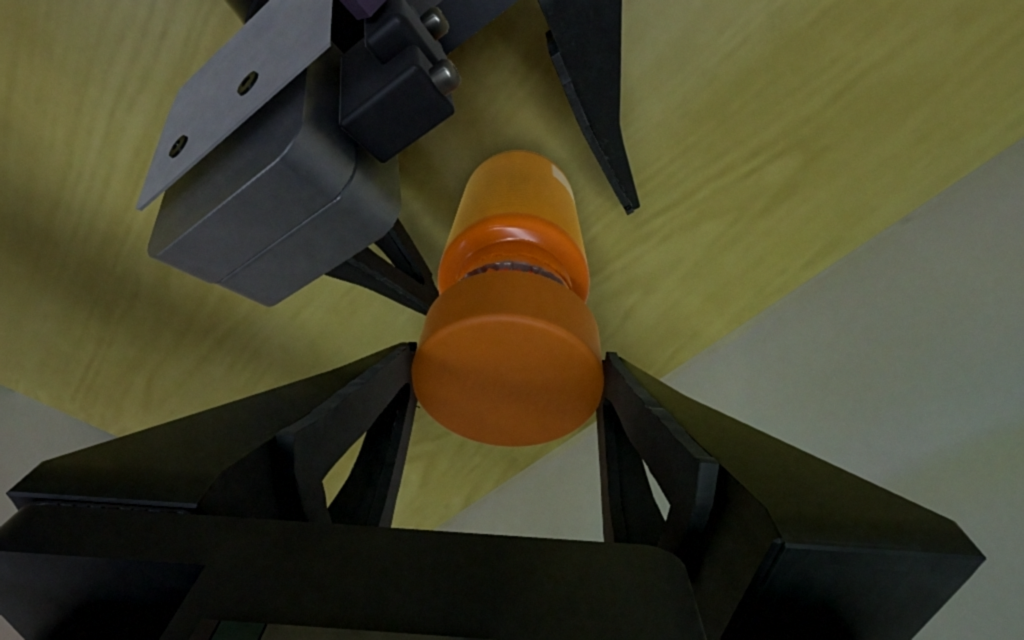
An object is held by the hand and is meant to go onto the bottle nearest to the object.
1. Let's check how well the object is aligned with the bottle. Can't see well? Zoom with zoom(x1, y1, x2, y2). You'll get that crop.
zoom(380, 160, 670, 450)
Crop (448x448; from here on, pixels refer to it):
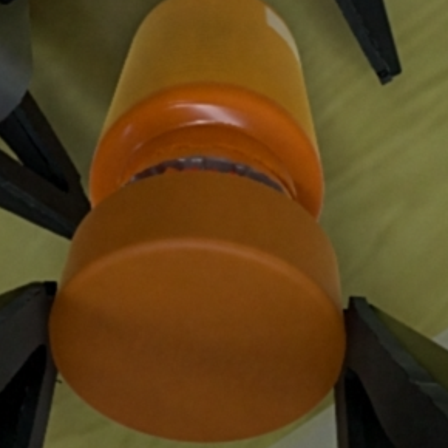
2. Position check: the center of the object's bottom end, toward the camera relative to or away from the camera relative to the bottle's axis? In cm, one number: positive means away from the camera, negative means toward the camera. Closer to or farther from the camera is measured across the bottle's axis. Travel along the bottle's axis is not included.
0.02
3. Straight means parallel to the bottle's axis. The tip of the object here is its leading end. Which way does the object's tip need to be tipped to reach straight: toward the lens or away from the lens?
Away from the lens, by 4.6°.
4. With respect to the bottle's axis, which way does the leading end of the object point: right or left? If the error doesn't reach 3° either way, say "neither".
neither
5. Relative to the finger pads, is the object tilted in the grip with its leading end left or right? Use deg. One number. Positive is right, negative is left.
0.3
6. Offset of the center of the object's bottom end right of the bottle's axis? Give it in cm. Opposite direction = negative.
0.04
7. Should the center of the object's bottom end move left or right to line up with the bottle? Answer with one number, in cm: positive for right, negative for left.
-0.04
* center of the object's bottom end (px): (201, 282)
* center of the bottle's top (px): (201, 249)
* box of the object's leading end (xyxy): [67, 170, 338, 371]
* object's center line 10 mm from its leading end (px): (198, 321)
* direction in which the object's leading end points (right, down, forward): [0.06, -0.64, 0.77]
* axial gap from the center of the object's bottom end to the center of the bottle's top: 1.05 cm
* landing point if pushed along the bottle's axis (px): (203, 250)
